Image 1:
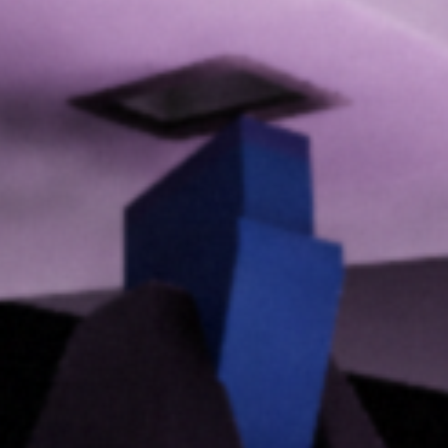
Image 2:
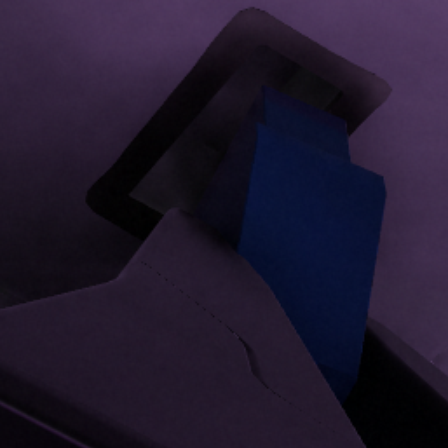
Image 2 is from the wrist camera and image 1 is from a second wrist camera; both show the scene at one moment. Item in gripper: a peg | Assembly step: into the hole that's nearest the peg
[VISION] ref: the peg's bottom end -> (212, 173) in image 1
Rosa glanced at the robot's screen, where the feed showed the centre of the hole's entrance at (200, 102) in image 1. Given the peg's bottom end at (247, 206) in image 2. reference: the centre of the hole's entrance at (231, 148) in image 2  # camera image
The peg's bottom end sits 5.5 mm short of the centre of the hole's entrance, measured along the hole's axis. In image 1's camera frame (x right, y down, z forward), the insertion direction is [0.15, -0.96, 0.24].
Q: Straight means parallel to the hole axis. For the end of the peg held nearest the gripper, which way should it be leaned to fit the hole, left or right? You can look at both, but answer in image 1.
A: left

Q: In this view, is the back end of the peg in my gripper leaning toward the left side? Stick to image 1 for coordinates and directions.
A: No

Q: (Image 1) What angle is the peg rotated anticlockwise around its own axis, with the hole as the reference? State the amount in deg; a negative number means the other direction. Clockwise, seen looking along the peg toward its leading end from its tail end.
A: 8

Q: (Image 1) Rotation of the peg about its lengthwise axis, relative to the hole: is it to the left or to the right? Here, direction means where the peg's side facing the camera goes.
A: Left

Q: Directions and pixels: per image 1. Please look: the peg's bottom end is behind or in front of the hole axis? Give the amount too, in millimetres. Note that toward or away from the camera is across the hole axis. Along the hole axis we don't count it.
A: 0.8 mm behind

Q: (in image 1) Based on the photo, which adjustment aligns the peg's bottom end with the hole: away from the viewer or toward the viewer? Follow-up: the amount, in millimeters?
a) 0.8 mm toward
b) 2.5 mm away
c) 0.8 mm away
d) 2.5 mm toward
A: a

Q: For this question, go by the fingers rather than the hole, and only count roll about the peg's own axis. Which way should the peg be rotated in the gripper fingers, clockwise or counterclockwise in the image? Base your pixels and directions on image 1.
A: Clockwise

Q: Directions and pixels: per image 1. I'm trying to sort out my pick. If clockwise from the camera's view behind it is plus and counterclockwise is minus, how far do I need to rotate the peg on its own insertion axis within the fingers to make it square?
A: 8°

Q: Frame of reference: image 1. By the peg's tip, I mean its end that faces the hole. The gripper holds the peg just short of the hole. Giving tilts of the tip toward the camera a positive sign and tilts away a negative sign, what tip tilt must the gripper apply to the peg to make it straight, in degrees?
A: +13°

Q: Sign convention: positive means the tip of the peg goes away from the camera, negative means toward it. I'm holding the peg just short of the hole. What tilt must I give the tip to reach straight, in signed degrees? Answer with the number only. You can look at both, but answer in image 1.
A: -13

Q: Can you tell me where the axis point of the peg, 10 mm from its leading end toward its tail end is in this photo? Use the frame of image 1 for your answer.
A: (215, 285)

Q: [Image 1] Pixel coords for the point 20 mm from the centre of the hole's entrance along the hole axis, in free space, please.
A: (164, 341)

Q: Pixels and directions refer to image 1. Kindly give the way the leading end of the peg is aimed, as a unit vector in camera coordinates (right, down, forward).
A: [-0.02, -0.90, 0.44]

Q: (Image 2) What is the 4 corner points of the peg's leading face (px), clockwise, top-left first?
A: (262, 84), (346, 120), (233, 322), (151, 290)

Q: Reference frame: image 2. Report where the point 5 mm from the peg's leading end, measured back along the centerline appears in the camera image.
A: (249, 241)

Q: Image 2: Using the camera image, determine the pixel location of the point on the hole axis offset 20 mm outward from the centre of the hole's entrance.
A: (193, 341)

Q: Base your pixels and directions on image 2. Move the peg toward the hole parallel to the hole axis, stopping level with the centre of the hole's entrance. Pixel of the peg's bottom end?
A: (256, 156)

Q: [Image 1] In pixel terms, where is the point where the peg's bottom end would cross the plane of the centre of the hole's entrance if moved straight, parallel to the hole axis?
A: (222, 108)

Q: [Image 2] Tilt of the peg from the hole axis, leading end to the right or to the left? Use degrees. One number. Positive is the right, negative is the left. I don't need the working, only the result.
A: -6

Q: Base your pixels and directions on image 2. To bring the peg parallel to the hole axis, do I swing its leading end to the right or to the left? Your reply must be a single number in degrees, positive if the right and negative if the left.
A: 6
